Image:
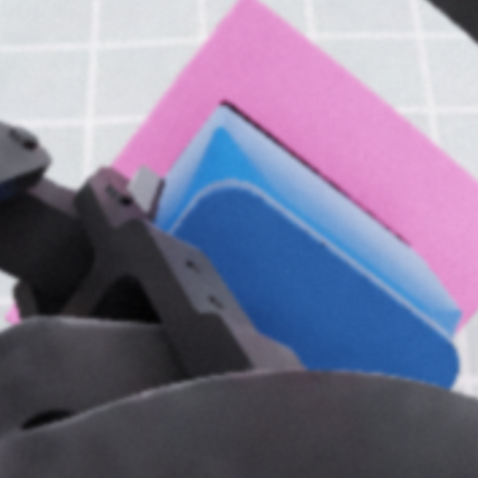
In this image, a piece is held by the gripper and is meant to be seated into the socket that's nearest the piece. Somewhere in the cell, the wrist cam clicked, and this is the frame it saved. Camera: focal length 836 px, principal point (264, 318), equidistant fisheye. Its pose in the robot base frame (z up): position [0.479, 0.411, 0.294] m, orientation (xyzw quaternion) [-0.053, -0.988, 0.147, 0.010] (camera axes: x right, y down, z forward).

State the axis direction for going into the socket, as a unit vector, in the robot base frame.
[0.00, -0.62, -0.79]
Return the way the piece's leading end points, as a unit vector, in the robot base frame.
[-0.03, -0.62, -0.79]
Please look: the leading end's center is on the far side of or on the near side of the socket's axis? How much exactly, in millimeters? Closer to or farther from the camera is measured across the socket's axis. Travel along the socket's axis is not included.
near side, 4 mm
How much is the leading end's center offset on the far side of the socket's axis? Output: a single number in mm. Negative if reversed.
-4
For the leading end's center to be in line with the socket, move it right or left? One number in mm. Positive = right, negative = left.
0
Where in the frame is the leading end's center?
(246, 282)
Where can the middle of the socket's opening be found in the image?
(245, 269)
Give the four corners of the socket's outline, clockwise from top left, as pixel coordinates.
(223, 97), (414, 247), (265, 420), (77, 292)
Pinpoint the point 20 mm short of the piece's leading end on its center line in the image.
(248, 311)
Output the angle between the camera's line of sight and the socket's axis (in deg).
18°
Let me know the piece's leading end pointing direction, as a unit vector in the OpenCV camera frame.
[-0.04, -0.36, 0.93]
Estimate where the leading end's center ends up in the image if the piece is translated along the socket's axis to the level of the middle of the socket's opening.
(242, 255)
